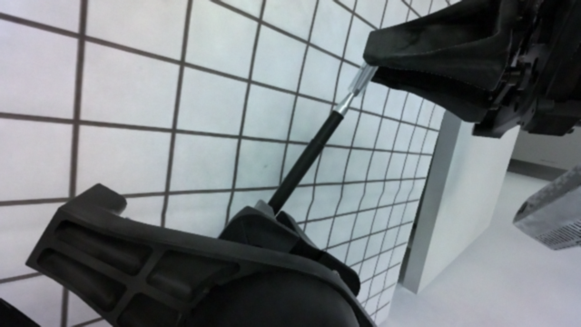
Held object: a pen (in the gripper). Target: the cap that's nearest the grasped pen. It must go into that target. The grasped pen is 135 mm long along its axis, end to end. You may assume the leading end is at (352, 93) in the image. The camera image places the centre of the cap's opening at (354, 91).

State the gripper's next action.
Tilt the pen's tail end 5° right and 11° towards the camera, pivoting on its leading end. Move the pen 2.0 mm away from the camera. Then push it straight in.
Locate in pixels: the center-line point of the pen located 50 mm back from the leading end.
(305, 160)
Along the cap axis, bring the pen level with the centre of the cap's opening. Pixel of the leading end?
(354, 89)
